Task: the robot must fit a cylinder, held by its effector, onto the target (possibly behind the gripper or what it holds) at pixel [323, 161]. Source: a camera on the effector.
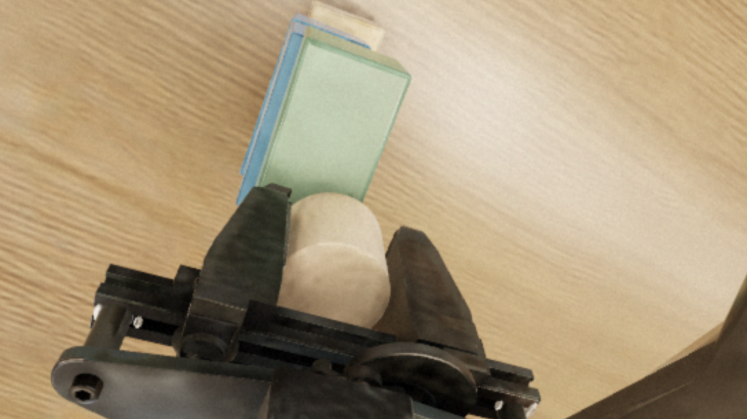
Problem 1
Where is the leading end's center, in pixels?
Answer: (329,239)
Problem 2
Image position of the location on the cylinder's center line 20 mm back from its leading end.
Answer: (330,273)
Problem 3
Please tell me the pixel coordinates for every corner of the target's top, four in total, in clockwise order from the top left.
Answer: (306,35), (413,76), (337,269), (239,240)
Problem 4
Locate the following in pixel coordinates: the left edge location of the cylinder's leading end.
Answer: (276,242)
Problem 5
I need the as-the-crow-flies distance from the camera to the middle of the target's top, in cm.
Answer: 17.7 cm
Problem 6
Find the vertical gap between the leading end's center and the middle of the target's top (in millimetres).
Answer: 1.8
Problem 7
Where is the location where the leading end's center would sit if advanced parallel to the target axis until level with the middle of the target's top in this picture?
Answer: (329,236)
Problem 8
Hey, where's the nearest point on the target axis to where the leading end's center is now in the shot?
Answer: (323,163)
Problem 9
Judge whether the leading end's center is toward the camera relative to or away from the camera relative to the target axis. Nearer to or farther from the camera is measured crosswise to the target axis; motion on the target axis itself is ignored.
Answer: away
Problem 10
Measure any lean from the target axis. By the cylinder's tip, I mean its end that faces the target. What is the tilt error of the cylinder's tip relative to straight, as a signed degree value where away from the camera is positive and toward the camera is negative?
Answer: -3.2°
